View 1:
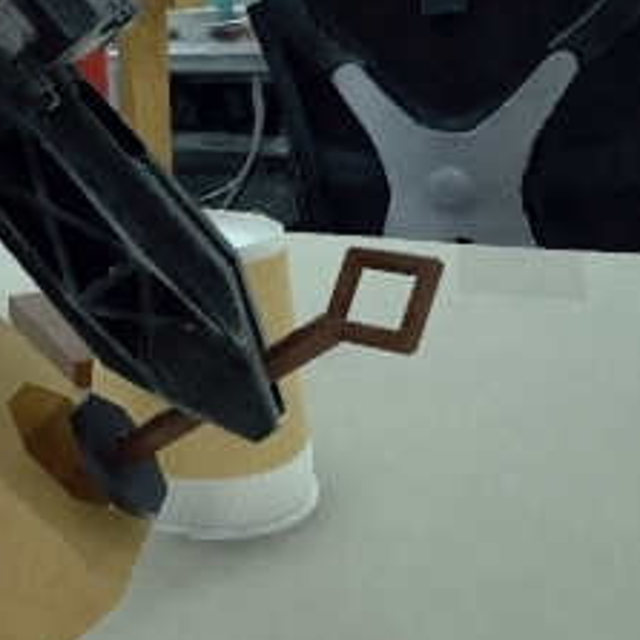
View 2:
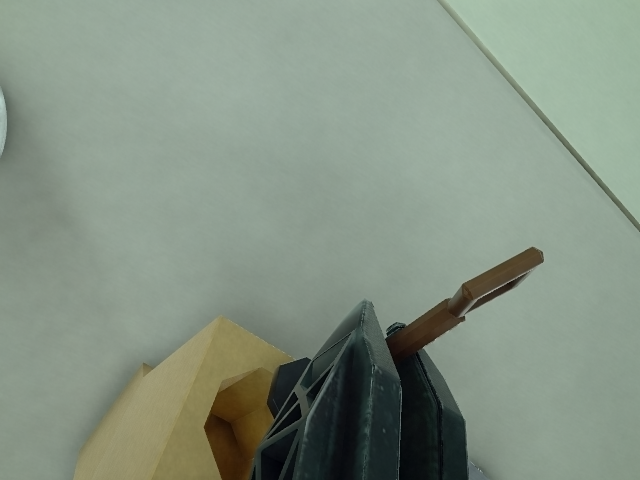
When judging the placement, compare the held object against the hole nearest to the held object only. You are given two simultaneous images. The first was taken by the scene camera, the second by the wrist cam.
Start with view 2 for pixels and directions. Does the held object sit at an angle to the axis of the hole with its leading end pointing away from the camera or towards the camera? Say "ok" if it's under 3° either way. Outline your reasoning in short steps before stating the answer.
Leading end at [308, 408]
50 mm back along its center line: [460, 306]
If it were straight, that would be at [458, 341]
The difference has a component of 21.2 px away from the camera
At about 3.05 px/mm, that's 21.2 / 3.05 = 7.0 mm
Its tail end leans asin(7.0 / 50) = 8° that way, so its leading end points towards the camera
Answer: towards

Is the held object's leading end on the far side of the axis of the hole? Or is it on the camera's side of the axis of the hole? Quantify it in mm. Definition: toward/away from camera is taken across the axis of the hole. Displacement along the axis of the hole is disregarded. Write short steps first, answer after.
View 2: leading end at [308, 408], hole at [263, 430]
View 1: leading end at [113, 459], hole at [70, 444]
Let g be the gap along the axis, d the offset away from view 2's camera, and s the offset downward in view 2
s ≈ -0.3 mm
In view 2 it looks 12.0 mm out along the axis: 0.54 g + 0.84 d = 12.0
In view 1 it looks 4.0 mm out along the axis: 0.89 g - 0.3 d - 0.36 s = 4.0
Solving: g = 7.6 mm, d = 9.4 mm
Answer: far side, 9.4 mm

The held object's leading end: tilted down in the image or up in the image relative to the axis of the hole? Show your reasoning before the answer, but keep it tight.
Leading end at [308, 408]
50 mm back along its center line: [460, 306]
If it were straight, that would be at [458, 341]
The difference has a component of 32.3 px up in the image
At about 5.32 px/mm, that's 32.3 / 5.32 = 6.1 mm
Its tail end leans asin(6.1 / 50) = 7° that way, so its leading end points down in the image
Answer: down
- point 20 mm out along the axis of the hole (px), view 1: [135, 380]
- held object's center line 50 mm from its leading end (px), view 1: [339, 323]
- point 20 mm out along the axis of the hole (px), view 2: [309, 410]
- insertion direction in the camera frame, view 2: [-0.57, 0.46, 0.68]
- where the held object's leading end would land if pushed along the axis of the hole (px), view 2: [292, 416]
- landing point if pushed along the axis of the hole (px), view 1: [88, 482]
